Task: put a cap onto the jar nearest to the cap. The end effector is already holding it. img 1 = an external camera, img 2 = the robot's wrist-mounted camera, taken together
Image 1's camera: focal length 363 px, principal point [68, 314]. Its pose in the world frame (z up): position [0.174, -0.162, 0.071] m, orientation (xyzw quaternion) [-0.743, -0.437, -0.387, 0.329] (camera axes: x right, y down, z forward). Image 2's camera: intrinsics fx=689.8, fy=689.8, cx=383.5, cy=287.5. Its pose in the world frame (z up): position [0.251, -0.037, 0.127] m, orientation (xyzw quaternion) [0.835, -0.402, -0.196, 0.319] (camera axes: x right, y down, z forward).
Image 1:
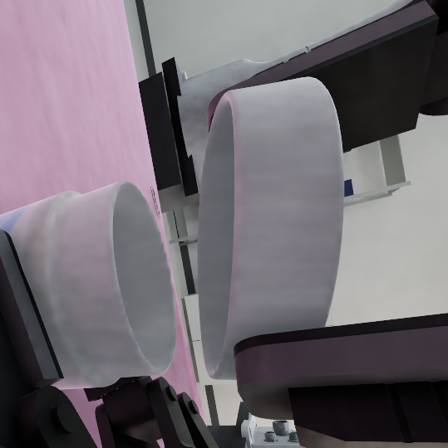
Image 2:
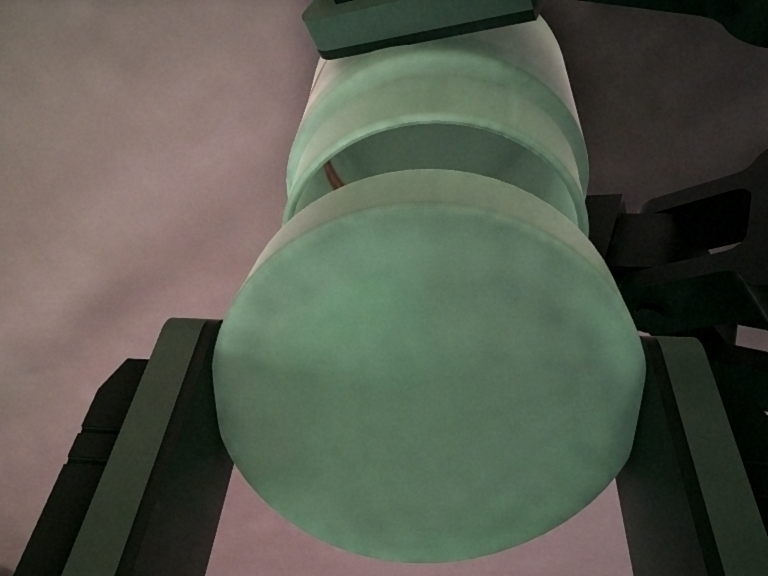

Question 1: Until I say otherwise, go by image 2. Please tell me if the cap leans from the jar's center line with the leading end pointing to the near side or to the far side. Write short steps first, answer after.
If it were straight, the cap would be seen about 49° from end-on
It's seen about 32° from end-on
Its rear end leans 49 - 32 = 17° to the near side, so its leading end points to the far side
Final answer: far side
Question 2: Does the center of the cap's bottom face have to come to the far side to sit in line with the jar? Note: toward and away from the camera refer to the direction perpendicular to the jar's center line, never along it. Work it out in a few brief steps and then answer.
Image 2: leading end at [428, 353], jar at [433, 251]
Image 1: leading end at [208, 245], jar at [149, 277]
Let g be the gap along the axis, d the offset away from image 2's camera, and s the offset to the right in image 2
s ≈ -0.4 mm
In image 2 it looks 14.4 mm out along the axis: 0.65 g + 0.76 d = 14.4
In image 1 it looks 12.7 mm out along the axis: 0.96 g - 0.22 d - 0.16 s = 12.7
Solving: g = 14.6 mm, d = 6.4 mm
Final answer: no
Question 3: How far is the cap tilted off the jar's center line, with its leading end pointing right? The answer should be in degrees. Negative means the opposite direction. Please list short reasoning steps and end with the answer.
Leading end at [428, 353]
10 mm back along its center line: [427, 393]
If it were straight, that would be at [426, 410]
The difference has a component of 0.8 px right
At about 7.66 px/mm, that's 0.8 / 7.66 = 0.1 mm
Its rear end leans asin(0.1 / 10) = 1° that way, so its leading end points left
Final answer: -1
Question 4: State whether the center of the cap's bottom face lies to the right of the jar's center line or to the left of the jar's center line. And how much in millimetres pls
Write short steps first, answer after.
Leading end at [428, 353], jar at [433, 251]
Gap along the axis ≈ 14.6 mm
Pushed straight on, it lands at [430, 282]
Its miss has a component of 2.5 px left
Scale that way ≈ 6.49 px/mm
Offset = 2.5 / 6.49 = 0.4 mm
Final answer: left, 0.4 mm
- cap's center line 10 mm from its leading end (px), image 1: [261, 242]
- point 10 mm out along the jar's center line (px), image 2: [432, 298]
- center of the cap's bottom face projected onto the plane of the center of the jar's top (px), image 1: [140, 261]
